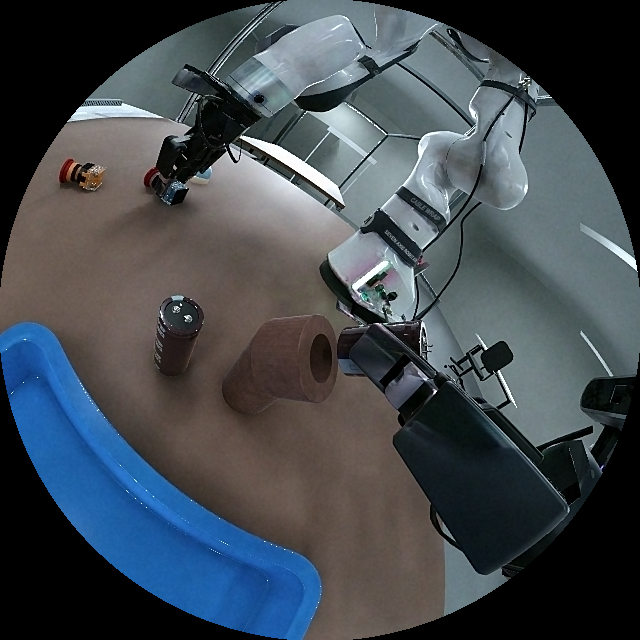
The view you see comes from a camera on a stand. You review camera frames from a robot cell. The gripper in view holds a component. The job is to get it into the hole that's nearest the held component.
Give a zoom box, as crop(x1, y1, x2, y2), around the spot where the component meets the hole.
crop(280, 250, 470, 440)
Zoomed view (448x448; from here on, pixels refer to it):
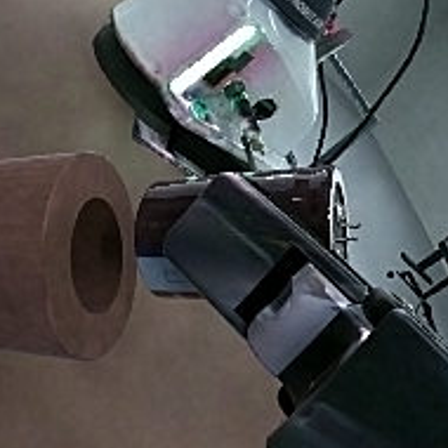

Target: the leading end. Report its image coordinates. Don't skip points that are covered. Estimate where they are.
x=162, y=239

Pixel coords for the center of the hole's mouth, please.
x=99, y=256

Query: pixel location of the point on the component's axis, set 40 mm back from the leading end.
x=318, y=233

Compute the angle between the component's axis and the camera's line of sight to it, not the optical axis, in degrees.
62.3°

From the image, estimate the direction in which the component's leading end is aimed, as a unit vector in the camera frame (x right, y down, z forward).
[-0.82, 0.09, 0.57]

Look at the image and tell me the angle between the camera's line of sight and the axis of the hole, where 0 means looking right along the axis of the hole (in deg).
63.9°

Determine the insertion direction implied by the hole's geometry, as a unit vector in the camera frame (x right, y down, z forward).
[-0.89, 0.08, 0.44]

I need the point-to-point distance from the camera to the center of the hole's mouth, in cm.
14.2 cm

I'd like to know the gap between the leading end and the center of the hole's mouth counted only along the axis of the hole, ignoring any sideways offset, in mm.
18.3 mm

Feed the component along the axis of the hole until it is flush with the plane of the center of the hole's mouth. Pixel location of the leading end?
x=98, y=240

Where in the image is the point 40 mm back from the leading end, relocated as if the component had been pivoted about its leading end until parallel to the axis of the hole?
x=320, y=233

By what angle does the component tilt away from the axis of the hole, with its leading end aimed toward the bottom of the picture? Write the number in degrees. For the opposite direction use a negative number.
-0.4

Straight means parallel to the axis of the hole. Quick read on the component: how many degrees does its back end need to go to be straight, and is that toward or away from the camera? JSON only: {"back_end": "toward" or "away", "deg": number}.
{"back_end": "away", "deg": 8.6}
